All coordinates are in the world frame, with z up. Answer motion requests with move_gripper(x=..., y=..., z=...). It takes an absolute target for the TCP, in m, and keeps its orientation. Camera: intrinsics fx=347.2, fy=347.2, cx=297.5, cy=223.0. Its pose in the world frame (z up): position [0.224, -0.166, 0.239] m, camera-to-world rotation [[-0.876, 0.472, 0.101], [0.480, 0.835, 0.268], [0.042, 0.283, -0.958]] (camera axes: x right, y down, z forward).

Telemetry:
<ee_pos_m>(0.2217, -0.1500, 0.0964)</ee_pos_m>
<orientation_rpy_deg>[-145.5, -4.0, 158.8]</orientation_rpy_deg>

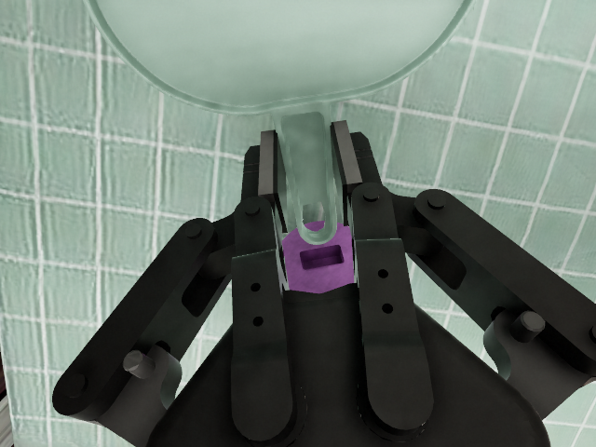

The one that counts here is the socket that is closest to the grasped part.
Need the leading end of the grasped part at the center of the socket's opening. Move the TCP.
move_gripper(x=0.2259, y=-0.1367, z=0.0872)
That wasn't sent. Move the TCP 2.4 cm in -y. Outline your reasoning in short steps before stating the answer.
Now at (0.2217, -0.1500, 0.0964)
Move by (0.0000, -0.0240, 0.0000)
x: 0.2217 + 0.0000 = 0.2217
y: -0.1500 - 0.0240 = -0.1740
z: 0.0964 + 0.0000 = 0.0964
Answer: move_gripper(x=0.2217, y=-0.1740, z=0.0964)
